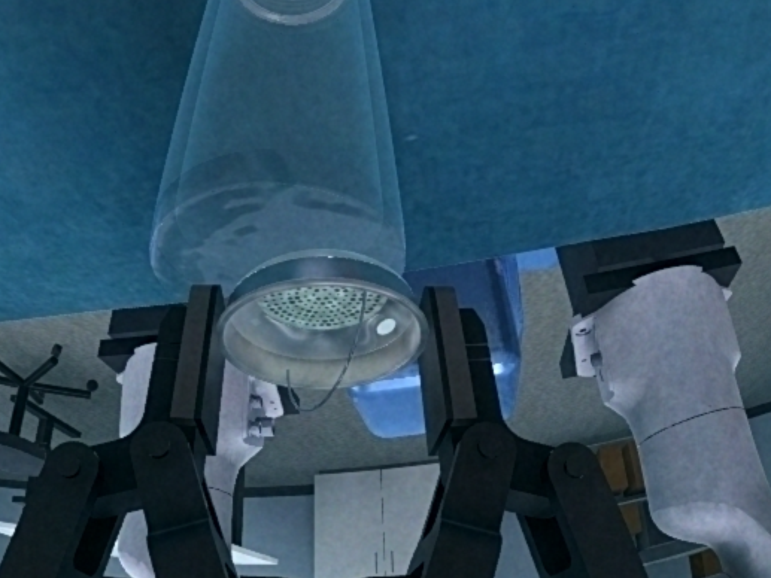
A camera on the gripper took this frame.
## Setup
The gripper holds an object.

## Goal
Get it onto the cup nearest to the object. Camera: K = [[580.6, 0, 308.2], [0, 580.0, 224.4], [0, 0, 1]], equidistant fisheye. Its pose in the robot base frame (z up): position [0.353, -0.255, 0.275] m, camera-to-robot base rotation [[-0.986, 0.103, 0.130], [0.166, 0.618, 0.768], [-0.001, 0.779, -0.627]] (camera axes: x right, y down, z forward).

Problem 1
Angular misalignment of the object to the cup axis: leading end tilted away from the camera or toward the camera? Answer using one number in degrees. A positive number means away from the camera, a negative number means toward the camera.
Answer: +3
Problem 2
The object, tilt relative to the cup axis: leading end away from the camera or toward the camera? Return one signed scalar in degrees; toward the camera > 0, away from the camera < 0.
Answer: -3
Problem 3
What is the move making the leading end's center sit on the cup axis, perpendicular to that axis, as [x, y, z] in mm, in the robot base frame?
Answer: [10.9, -4.9, 0.0]
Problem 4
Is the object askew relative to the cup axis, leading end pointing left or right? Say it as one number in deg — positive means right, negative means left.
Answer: 0
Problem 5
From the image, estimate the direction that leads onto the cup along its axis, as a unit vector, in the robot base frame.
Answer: [0.00, 0.00, -1.00]
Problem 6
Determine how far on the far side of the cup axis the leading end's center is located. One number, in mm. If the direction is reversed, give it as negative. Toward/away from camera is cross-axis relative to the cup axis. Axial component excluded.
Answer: +3
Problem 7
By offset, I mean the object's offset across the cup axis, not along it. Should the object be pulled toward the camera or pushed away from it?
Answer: pulled
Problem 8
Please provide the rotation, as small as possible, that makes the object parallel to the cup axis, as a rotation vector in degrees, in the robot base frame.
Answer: [-3, 0, 0]
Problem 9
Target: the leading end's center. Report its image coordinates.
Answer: [321, 293]
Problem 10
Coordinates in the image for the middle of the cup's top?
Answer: [276, 270]
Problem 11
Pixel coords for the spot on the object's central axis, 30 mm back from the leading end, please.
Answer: [322, 400]
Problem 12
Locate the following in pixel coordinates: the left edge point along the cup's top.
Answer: [150, 267]
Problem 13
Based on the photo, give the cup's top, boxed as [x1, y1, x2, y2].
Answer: [148, 181, 405, 331]
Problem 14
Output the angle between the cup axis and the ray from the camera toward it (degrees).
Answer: 56°
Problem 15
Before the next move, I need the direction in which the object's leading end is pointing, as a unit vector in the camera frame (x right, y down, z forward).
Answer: [0.00, -0.75, 0.67]
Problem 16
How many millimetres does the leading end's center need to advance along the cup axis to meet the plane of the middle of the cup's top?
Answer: 5 mm
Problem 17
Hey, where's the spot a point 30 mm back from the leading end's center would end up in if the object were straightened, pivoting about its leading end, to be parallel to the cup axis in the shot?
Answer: [323, 403]
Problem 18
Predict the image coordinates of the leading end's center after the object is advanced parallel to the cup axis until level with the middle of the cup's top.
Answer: [321, 276]
